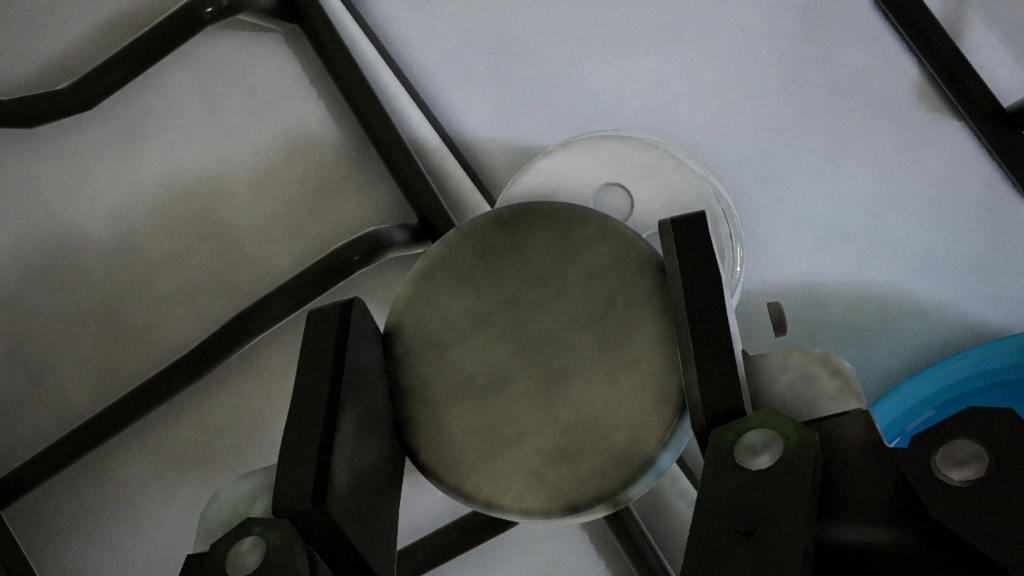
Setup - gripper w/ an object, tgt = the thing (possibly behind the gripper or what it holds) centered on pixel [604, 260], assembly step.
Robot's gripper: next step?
Tilt the object's rear end 4° to the right and 16° toward the bottom of the picture, pivoting on its leading end. Move the object 7 mm to the right and 16 mm toward the top of the picture. Then push it straight on.
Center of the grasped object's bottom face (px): [552, 371]
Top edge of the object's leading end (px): [562, 226]
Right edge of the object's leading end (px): [705, 373]
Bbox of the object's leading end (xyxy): [409, 226, 705, 525]
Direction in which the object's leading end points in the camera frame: [0.25, 0.24, 0.94]
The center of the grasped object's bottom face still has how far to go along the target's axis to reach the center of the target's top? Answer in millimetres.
Can't tell exactly when looking along the axis: probably 1 to 21 mm. A side view would help.
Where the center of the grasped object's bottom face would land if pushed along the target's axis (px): [562, 365]
